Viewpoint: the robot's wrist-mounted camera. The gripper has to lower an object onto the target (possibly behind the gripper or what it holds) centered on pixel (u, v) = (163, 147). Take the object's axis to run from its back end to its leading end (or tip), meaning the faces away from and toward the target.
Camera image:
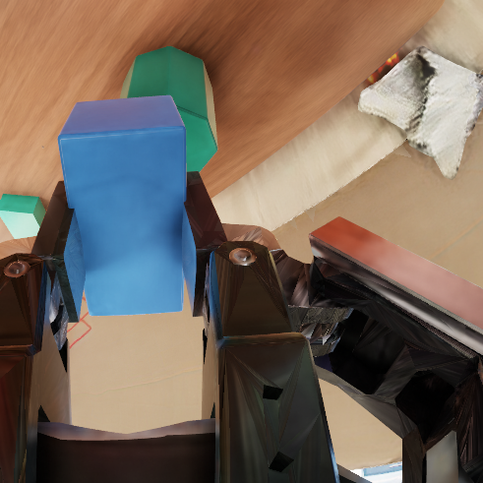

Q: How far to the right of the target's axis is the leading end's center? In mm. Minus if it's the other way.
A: -9.8

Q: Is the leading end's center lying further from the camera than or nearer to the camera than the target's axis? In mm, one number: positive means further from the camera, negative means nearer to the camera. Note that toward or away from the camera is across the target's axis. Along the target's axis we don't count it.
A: 0.7

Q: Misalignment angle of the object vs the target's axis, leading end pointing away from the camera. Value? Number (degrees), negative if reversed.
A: 23

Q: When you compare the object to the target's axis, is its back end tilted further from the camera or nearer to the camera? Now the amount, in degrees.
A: Nearer, 23°

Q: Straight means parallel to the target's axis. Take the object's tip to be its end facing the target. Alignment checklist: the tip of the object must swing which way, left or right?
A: right

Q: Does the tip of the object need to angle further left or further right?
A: Further right

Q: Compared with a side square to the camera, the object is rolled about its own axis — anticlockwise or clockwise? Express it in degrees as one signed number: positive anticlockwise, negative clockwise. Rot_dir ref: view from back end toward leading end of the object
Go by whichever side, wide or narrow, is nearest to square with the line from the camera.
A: 3

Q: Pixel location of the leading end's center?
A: (130, 186)

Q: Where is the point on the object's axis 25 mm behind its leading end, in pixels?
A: (130, 231)

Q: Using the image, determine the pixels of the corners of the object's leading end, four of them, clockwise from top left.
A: (75, 101), (171, 94), (174, 253), (96, 258)

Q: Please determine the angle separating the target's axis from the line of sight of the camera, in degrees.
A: 44°

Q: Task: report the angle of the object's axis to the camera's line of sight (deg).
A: 29°

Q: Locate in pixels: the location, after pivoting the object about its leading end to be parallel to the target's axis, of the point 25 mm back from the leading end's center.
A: (118, 253)
